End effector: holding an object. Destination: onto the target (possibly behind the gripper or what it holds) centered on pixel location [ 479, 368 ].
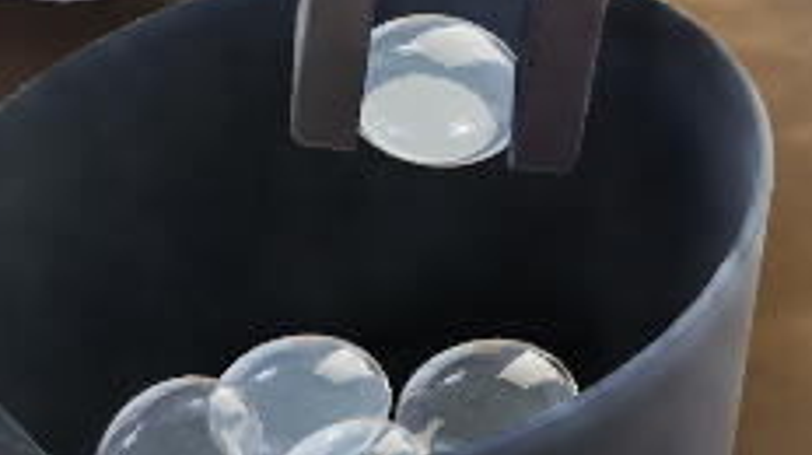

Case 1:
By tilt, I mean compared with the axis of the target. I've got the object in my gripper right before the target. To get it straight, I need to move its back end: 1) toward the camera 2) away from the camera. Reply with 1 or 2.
2
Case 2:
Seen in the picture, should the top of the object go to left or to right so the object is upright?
left
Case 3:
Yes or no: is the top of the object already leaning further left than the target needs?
no
